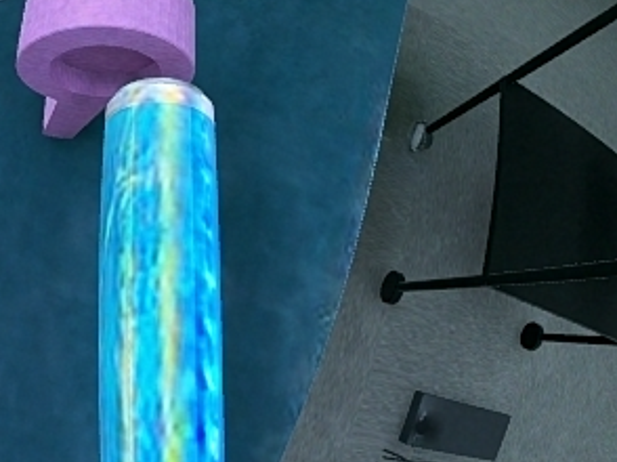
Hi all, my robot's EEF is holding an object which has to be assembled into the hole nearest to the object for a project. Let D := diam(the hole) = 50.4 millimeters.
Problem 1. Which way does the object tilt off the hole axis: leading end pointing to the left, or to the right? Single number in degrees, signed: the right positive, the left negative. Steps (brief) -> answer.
Leading end at (159, 103)
50 mm back along its center line: (159, 212)
If it were straight, that would be at (157, 216)
The difference has a component of 0.1 px to the right
At about 2.5 px/mm, that's 0.1 / 2.5 = 0.0 mm
Its back end leans asin(0.0 / 50) = 0° that way
Answer: 0
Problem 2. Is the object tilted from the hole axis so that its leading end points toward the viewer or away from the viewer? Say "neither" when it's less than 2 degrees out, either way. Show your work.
If it were straight, the object would be seen about 66° from end-on
It's seen about 58° from end-on
Its back end leans 66 - 58 = 8° toward the viewer, so its leading end points away from the viewer
Answer: away
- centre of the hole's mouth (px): (104, 73)
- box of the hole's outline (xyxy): [48, 45, 161, 96]
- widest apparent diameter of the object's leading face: 96 px
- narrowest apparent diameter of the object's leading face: 50 px
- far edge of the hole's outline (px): (106, 97)
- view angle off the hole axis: 63 degrees
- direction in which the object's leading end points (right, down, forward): [-0.02, -0.97, 0.22]
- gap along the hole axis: 14.7 mm
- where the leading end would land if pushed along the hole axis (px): (160, 73)
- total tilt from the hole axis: 8 degrees
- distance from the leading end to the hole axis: 24.8 mm
